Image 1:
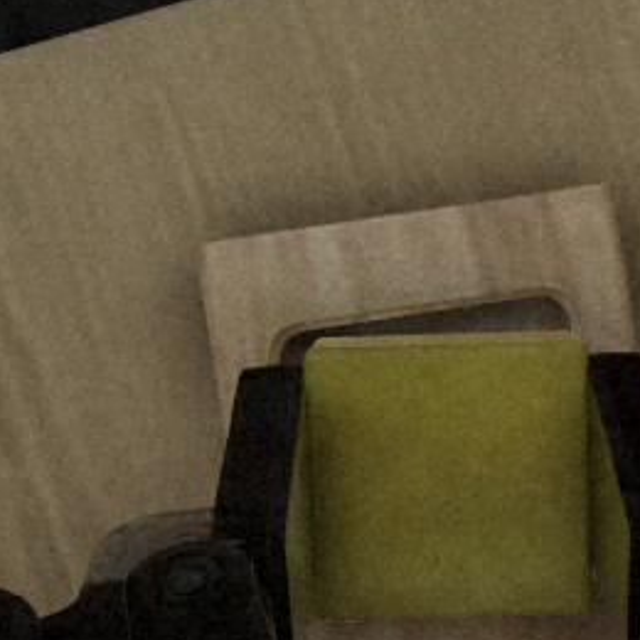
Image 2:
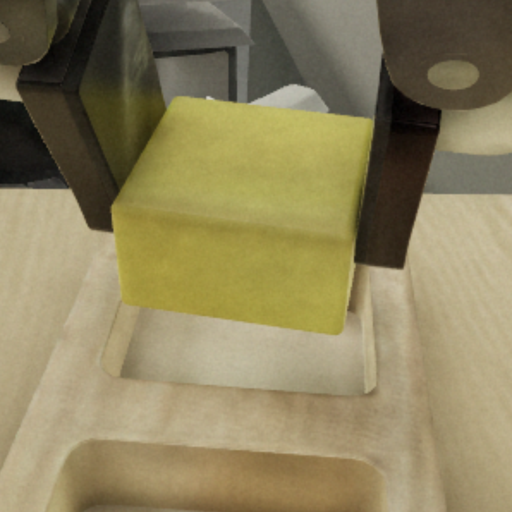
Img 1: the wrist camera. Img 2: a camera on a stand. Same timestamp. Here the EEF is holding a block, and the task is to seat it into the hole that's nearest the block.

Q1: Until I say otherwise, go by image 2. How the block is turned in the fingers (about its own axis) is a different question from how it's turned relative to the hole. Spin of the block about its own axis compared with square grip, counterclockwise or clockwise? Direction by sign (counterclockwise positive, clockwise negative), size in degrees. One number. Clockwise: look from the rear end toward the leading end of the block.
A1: -1

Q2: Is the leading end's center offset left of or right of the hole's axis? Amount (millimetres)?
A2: Right, 0.4 mm

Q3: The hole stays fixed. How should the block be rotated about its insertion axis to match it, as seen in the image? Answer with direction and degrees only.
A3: counterclockwise 7 degrees

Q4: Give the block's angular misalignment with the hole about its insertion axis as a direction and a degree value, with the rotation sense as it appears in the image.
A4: clockwise 7 deg

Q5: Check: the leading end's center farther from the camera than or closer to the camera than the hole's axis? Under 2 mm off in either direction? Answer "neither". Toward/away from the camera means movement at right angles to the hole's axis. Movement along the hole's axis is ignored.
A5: neither

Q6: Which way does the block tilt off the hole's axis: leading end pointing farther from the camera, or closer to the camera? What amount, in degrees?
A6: Farther, 8 degrees

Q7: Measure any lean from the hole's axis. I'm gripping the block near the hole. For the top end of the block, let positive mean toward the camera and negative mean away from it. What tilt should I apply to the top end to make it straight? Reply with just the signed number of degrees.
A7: -8

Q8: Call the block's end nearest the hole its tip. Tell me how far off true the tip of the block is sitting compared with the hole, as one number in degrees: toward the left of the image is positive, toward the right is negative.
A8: -2°

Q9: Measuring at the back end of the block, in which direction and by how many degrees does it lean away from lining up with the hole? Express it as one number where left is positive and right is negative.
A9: +2°
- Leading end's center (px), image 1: [448, 459]
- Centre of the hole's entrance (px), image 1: [443, 455]
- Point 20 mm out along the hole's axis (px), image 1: [445, 456]
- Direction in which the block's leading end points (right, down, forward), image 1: [-0.05, -0.10, 0.99]
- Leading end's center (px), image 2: [251, 255]
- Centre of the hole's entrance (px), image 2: [246, 308]
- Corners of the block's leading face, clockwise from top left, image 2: [178, 186], [365, 210], [342, 340], [119, 307]
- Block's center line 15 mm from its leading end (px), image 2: [252, 171]
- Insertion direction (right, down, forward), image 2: [-0.06, 0.85, 0.52]
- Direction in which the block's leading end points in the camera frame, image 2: [-0.03, 0.77, 0.63]
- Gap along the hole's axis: 10.0 mm
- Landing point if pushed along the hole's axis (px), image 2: [248, 310]
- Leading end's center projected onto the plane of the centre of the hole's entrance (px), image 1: [447, 458]
